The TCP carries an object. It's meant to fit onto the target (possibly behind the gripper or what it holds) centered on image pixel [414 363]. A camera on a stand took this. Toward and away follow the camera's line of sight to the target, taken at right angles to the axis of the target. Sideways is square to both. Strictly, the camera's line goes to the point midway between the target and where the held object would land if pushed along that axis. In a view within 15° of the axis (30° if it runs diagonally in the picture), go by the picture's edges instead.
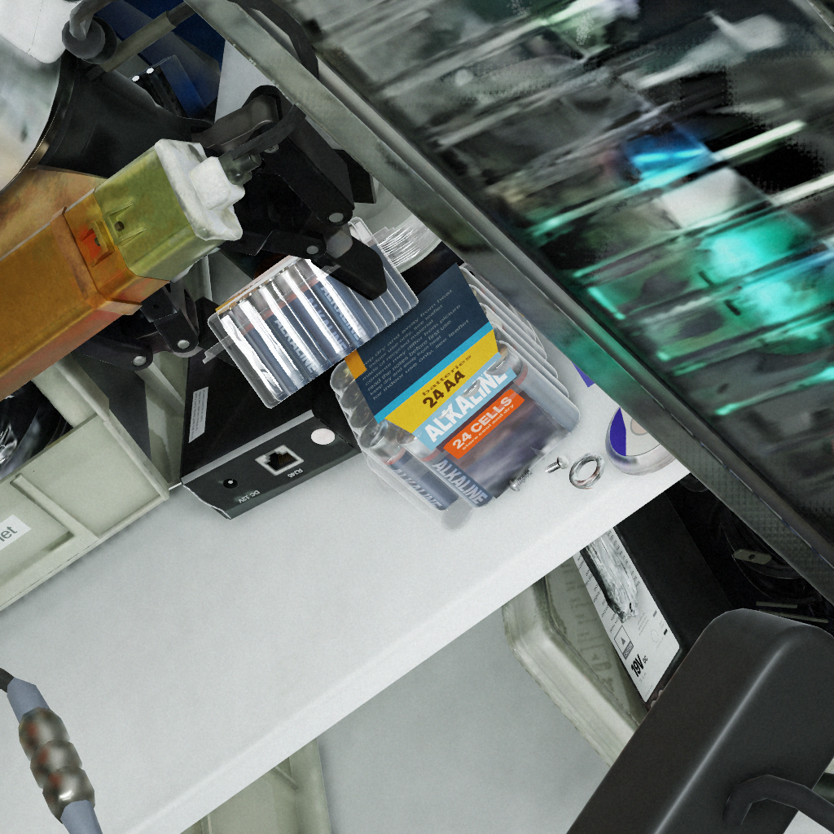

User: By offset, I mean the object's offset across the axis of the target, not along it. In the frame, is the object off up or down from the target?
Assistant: down
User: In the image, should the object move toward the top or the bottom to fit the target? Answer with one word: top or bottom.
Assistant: top
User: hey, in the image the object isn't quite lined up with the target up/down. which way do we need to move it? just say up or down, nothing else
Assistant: up
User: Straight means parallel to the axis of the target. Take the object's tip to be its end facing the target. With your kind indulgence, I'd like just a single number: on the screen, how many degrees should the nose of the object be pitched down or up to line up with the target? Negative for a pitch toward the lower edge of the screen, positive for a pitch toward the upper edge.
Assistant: +13.3°
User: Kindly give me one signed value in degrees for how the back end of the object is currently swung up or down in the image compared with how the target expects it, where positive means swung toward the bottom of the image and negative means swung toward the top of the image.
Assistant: -13.3°
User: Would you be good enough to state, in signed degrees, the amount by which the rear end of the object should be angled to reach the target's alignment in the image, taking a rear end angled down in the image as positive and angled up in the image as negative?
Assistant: +13.3°
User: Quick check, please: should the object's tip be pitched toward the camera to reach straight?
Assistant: No
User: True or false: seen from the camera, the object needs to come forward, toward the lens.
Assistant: True
